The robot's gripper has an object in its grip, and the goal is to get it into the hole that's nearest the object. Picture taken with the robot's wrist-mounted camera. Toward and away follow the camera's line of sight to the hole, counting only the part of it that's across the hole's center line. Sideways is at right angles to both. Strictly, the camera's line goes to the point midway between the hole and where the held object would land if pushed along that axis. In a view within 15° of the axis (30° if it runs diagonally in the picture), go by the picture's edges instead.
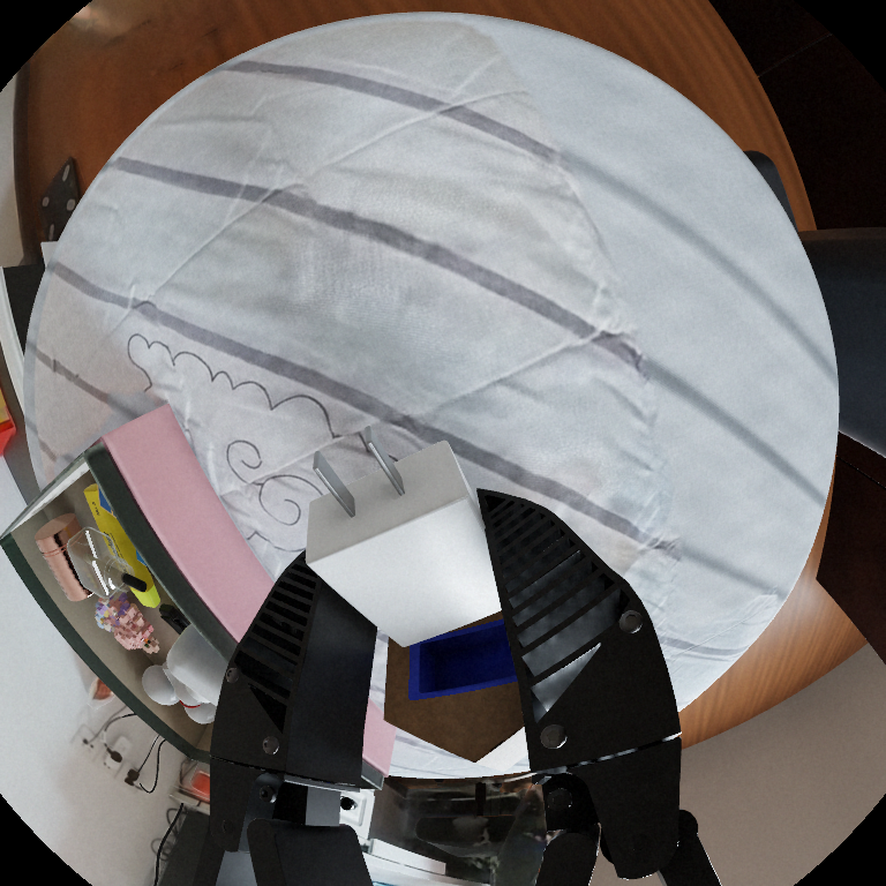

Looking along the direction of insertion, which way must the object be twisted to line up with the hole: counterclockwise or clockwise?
clockwise

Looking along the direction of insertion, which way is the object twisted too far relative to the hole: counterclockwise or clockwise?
counterclockwise

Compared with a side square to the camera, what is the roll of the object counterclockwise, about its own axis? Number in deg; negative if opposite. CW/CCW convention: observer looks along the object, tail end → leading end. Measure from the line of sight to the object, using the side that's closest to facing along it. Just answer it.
-18

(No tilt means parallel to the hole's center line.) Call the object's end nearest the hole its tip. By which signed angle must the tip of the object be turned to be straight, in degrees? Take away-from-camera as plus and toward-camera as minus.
-5°

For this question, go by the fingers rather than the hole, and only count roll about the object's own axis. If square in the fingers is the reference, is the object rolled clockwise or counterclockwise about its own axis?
Counterclockwise
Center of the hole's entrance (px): (467,658)
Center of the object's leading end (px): (453,600)
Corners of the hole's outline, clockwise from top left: (419,644), (514,620), (523,673), (419,693)
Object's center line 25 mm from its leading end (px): (418,555)
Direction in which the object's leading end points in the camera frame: [0.36, 0.73, 0.58]
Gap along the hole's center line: 32.2 mm
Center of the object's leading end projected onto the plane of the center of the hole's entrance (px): (488,642)
